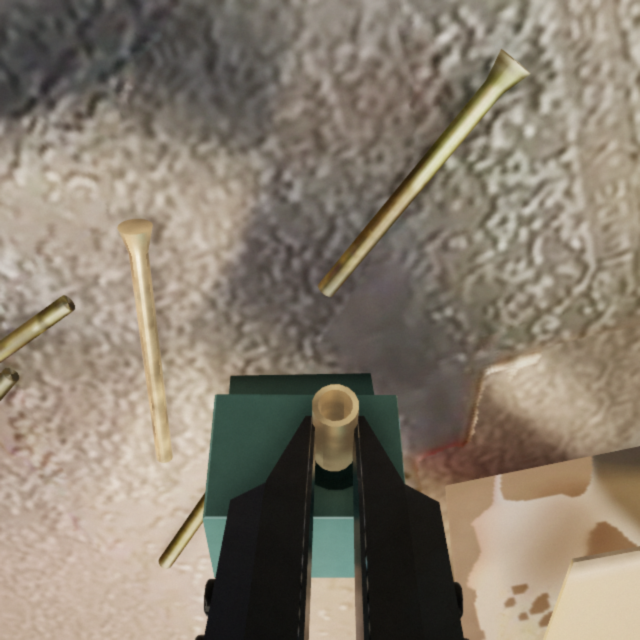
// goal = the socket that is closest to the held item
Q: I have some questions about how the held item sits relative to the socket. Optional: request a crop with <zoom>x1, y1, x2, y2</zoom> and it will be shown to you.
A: <zoom>260, 340, 450, 530</zoom>
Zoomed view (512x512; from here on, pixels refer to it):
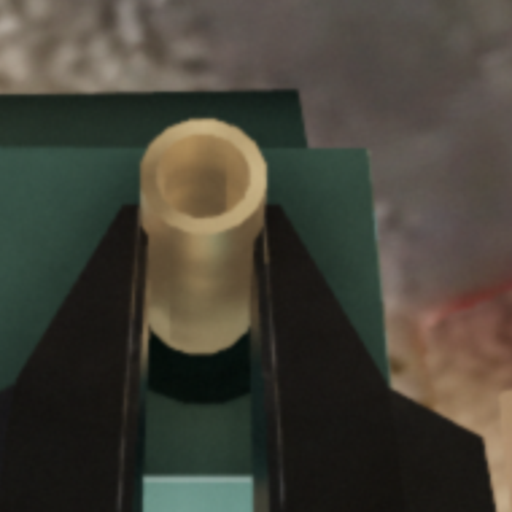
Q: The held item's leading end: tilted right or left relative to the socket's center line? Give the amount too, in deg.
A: Right, 1°
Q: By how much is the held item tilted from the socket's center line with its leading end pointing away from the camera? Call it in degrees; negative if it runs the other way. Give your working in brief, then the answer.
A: Leading end at (199, 301)
20 mm back along its center line: (203, 180)
If it were straight, that would be at (210, 141)
The difference has a component of 36.8 px towards the camera
At about 12.37 px/mm, that's 36.8 / 12.37 = 3.0 mm
Its tail end leans asin(3.0 / 20) = 9° that way, so its leading end points away from the camera
Answer: 9
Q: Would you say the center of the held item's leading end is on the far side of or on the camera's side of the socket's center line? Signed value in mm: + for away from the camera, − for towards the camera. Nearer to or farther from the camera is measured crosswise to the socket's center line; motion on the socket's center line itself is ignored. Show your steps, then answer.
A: Leading end at (199, 301), socket at (201, 321)
Gap along the axis ≈ 2.7 mm
Pushed straight in, it lands at (198, 320)
Its miss has a component of 1.2 px away from the camera
Scale that way ≈ 11.62 px/mm
Offset = 1.2 / 11.62 = 0.1 mm
Answer: 0.1
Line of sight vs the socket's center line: 31°
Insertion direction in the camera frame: [-0.02, 0.66, 0.75]
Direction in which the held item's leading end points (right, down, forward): [0.00, 0.54, 0.84]
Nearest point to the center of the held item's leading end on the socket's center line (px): (202, 302)
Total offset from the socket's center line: 0.2 mm
